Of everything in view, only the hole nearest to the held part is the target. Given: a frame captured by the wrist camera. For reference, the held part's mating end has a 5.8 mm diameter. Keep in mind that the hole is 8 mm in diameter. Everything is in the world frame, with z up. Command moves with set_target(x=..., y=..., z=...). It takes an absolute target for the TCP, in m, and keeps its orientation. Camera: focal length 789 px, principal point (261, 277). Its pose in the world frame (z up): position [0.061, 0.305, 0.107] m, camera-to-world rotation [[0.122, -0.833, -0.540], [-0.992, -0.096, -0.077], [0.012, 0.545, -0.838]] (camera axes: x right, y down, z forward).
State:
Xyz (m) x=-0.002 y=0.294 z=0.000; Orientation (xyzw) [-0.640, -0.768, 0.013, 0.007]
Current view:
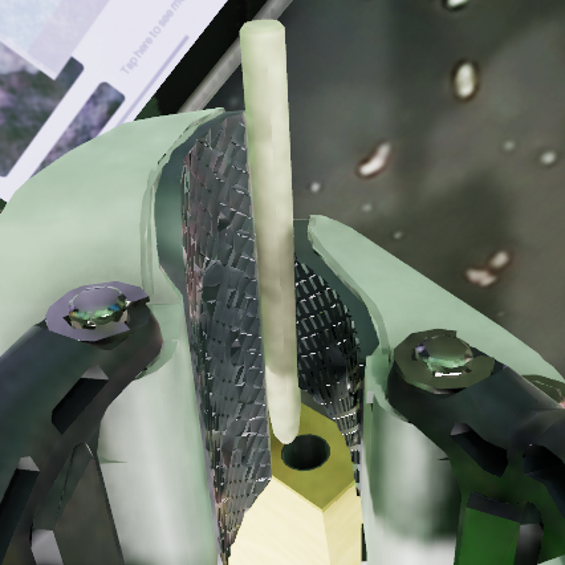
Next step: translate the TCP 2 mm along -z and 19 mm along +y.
set_target(x=-0.002, y=0.313, z=-0.002)
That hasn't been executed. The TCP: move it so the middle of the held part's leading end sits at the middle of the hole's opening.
set_target(x=-0.003, y=0.291, z=0.002)
